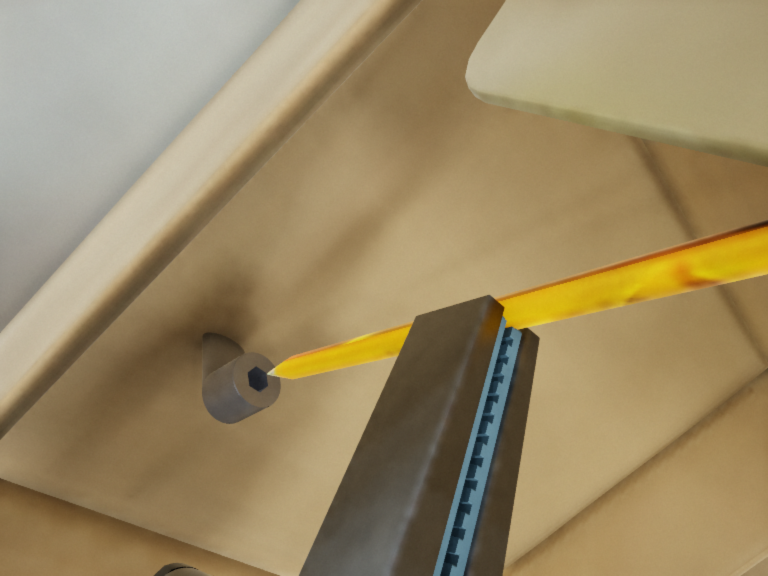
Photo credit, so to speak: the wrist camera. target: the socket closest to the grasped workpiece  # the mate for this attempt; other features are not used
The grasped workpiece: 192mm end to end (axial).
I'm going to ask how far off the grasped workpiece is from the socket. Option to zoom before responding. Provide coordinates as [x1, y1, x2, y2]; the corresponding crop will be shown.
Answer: [230, 320, 340, 430]
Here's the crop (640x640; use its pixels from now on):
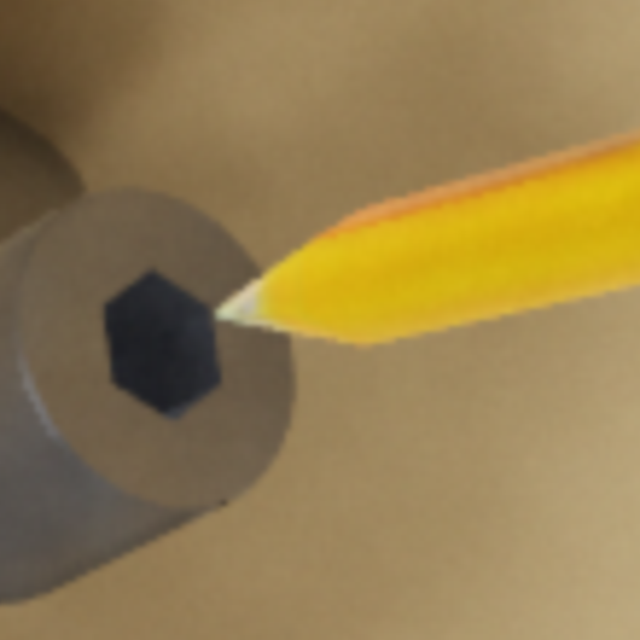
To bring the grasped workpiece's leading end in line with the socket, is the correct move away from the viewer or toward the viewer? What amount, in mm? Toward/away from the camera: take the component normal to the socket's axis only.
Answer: 0.1 mm away
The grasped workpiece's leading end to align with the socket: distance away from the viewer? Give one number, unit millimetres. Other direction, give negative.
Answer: 0.1
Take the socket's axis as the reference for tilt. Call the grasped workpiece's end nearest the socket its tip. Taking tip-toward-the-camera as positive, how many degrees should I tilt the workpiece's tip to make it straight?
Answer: 18.0 degrees
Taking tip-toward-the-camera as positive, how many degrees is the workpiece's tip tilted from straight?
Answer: -18.0 degrees
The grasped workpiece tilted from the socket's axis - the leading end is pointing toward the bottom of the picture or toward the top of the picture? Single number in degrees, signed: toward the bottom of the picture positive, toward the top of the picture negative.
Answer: -6.5
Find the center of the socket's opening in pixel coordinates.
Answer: (162, 344)
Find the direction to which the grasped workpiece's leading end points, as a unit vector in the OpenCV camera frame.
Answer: [-0.60, 0.23, 0.76]
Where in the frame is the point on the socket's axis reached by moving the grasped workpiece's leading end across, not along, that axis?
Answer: (221, 313)
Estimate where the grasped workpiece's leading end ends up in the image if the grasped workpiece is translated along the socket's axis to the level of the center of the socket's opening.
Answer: (161, 345)
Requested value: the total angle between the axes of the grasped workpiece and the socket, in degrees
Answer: 19.1
